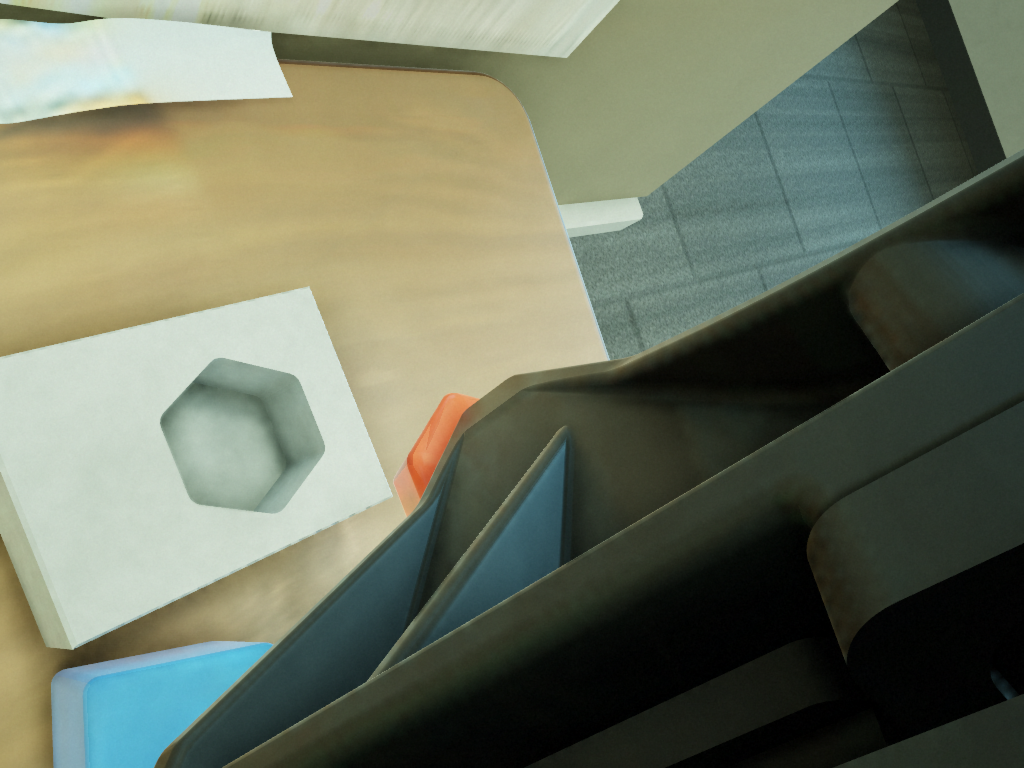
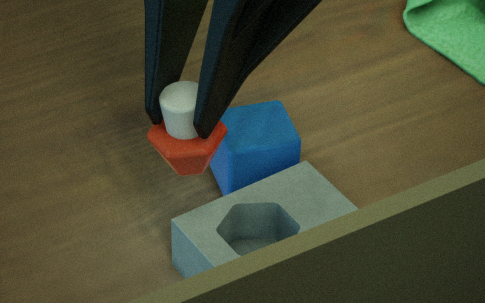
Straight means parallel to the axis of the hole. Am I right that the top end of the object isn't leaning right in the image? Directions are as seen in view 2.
Yes

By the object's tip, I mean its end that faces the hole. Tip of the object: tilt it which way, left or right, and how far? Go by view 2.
3.9° to the left

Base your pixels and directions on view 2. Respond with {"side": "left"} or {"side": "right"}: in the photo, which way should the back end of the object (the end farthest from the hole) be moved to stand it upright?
{"side": "right"}

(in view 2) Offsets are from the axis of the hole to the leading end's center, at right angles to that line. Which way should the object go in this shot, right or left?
It should go right.

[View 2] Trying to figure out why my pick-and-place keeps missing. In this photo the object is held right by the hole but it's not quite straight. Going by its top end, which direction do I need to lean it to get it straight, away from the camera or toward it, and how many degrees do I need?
Away from the camera, 1.5°

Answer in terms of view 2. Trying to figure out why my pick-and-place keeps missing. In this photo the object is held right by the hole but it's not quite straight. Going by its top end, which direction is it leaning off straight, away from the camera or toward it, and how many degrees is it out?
Toward the camera, 1.5°

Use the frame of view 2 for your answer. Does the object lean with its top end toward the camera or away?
toward

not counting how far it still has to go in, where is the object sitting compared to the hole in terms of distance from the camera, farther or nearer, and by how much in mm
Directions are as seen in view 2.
farther, 8 mm
